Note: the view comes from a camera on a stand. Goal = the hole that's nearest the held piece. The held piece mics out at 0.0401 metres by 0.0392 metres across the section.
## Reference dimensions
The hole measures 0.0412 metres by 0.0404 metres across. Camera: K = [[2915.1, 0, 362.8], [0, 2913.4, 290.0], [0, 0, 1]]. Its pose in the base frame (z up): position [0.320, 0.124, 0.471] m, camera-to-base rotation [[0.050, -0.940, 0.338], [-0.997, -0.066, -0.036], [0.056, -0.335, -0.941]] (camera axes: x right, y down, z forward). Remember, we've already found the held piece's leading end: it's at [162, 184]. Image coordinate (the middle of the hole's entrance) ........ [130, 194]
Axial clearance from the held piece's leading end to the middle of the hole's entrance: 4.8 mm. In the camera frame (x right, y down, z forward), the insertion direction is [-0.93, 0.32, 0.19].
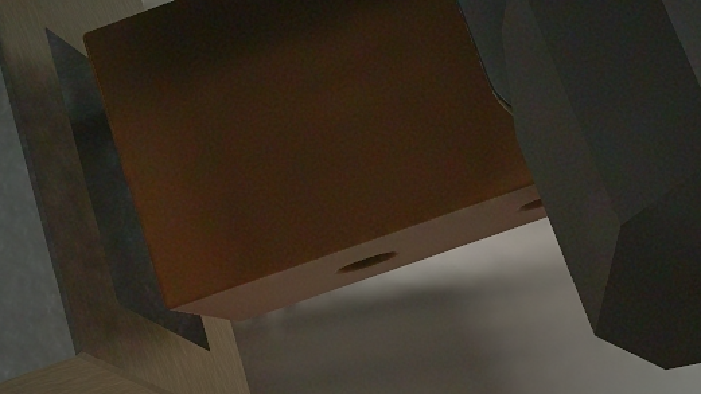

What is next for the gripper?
Twist the held piece 8 deg clockwise, as seen from its tail end. Then push it straight in.
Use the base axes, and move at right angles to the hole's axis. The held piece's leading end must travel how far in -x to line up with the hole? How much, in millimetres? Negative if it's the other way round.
0.0
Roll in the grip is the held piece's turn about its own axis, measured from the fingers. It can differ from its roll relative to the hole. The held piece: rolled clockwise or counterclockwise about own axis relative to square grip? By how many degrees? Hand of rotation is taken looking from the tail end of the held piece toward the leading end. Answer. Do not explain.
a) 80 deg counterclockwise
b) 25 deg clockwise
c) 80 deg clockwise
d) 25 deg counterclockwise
d
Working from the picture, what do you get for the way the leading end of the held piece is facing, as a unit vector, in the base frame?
[-0.28, 0.90, -0.33]
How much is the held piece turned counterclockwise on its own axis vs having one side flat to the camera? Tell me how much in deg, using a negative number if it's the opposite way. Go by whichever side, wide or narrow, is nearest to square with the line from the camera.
-10
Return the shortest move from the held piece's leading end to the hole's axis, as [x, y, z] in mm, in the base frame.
[0.0, 0.1, 0.3]
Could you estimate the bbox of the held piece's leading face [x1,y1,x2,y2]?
[79, 33, 238, 323]
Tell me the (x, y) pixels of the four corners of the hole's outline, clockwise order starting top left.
[44, 25], [141, 96], [210, 352], [118, 303]
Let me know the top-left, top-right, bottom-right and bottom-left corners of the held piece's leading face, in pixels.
[79, 33], [159, 70], [238, 323], [164, 310]
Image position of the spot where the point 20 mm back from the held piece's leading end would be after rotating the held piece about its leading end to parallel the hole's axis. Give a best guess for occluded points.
[291, 138]
